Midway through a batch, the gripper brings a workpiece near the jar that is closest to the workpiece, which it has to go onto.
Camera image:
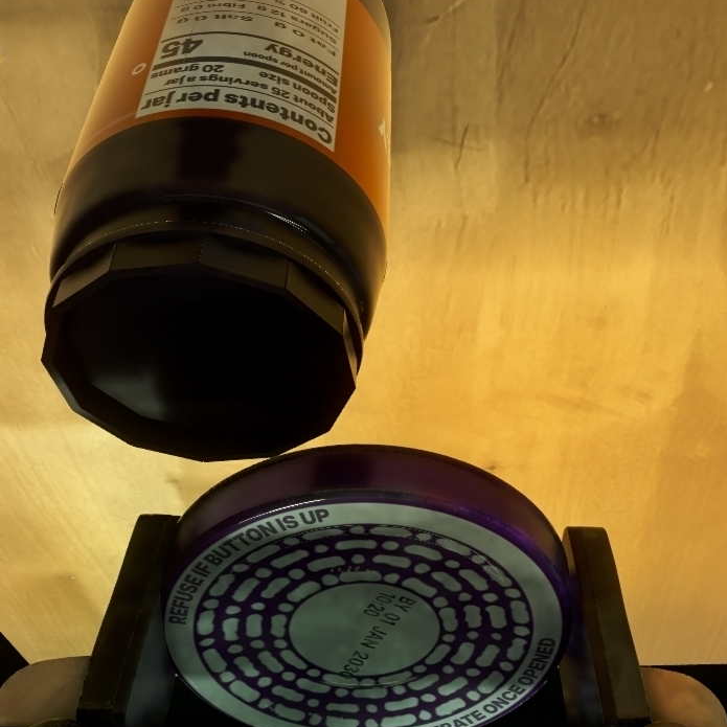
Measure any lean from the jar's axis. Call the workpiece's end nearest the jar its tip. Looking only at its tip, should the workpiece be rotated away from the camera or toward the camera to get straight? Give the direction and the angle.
Toward the camera, 11.2°
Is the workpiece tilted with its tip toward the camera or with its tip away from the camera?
It's tilted 11.2° with its tip away from the camera.
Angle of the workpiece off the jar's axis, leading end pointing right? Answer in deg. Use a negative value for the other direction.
+1.3
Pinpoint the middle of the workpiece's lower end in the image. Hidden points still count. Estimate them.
[365, 589]
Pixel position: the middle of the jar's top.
[200, 375]
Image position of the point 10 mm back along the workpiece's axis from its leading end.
[364, 641]
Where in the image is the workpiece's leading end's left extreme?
[161, 570]
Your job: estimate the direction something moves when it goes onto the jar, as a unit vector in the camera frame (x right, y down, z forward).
[0.00, -0.74, 0.67]
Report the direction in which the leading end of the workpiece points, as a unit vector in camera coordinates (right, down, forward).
[-0.01, -0.59, 0.81]
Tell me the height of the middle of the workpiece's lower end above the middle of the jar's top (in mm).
42.1 mm
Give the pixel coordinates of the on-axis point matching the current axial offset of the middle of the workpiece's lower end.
[163, 575]
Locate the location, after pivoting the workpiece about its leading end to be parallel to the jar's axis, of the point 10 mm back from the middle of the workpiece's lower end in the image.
[364, 647]
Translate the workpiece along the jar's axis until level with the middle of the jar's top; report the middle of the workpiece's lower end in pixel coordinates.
[371, 391]
